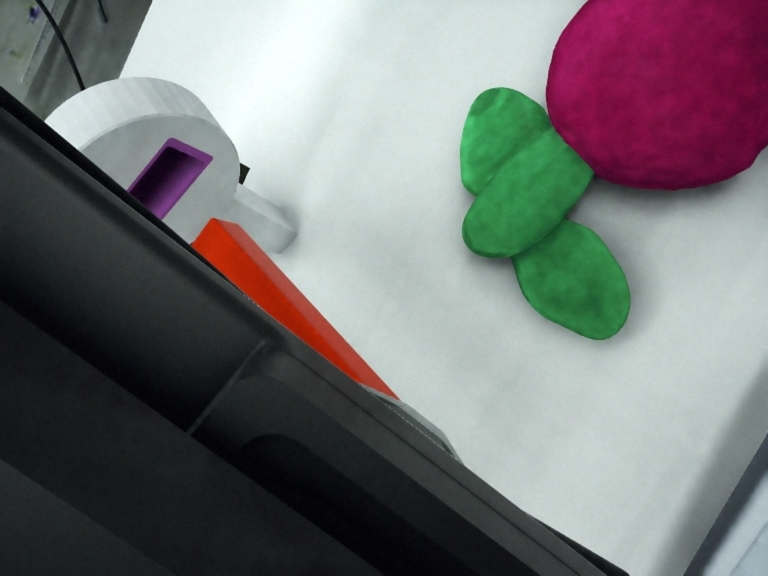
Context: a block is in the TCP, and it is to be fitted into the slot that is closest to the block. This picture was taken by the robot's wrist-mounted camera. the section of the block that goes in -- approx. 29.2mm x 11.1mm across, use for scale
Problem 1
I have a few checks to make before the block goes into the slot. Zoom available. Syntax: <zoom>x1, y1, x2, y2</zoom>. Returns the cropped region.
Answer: <zoom>30, 110, 300, 380</zoom>
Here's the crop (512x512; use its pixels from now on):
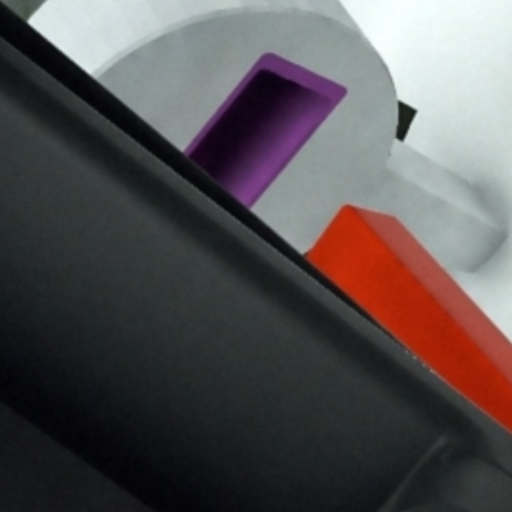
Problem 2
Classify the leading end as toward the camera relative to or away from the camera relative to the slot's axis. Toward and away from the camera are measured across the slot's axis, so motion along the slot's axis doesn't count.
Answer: Toward
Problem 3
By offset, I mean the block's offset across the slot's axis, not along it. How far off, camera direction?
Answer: 3.7 mm too close to the camera.
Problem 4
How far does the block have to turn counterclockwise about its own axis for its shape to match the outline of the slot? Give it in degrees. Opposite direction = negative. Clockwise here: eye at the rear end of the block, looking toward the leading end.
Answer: -1
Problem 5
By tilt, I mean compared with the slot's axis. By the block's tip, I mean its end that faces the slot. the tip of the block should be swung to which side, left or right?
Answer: right
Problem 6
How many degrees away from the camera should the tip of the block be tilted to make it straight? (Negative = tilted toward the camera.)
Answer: 2°
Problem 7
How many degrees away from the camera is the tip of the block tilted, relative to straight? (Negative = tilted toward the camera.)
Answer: -2°
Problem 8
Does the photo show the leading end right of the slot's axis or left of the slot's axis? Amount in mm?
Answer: Left, 0.1 mm
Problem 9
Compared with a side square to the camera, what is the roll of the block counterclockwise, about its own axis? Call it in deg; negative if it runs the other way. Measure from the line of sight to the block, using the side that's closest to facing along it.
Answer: 27
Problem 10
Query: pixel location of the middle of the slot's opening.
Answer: (232, 164)
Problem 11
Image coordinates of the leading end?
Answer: (309, 289)
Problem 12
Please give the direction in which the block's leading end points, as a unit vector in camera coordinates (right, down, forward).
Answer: [-0.66, -0.66, 0.36]
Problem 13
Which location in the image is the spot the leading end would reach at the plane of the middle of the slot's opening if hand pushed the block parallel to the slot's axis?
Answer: (222, 149)
